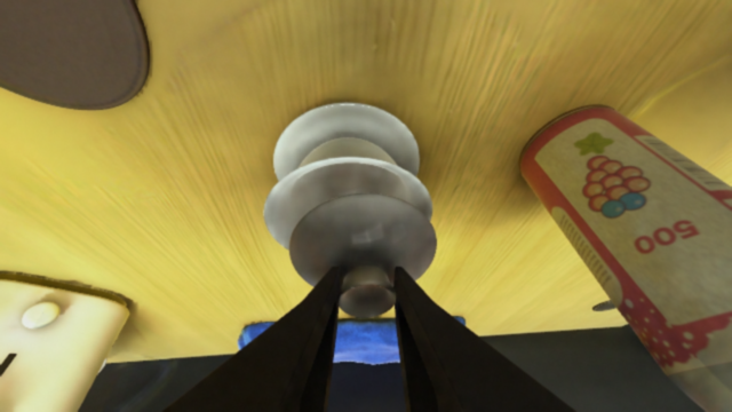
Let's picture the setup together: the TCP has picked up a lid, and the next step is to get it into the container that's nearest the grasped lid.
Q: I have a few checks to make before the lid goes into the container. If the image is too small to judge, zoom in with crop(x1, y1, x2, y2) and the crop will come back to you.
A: crop(180, 50, 510, 380)
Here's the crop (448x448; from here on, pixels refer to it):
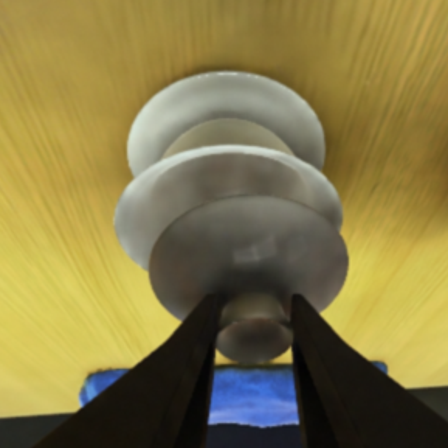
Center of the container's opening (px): (230, 235)
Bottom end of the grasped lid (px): (249, 274)
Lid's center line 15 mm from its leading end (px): (251, 306)
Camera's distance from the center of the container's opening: 13.8 cm
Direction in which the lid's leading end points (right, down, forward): [-0.06, -0.59, 0.80]
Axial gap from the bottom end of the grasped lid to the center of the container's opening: 14.5 mm
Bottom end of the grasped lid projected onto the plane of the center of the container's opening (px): (247, 243)

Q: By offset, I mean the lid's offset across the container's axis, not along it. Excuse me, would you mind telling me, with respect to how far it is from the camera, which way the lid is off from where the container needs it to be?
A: Too far from the camera

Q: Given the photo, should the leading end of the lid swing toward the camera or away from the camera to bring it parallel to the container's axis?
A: Toward

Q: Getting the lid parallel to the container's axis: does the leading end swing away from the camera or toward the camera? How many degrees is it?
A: 12° toward
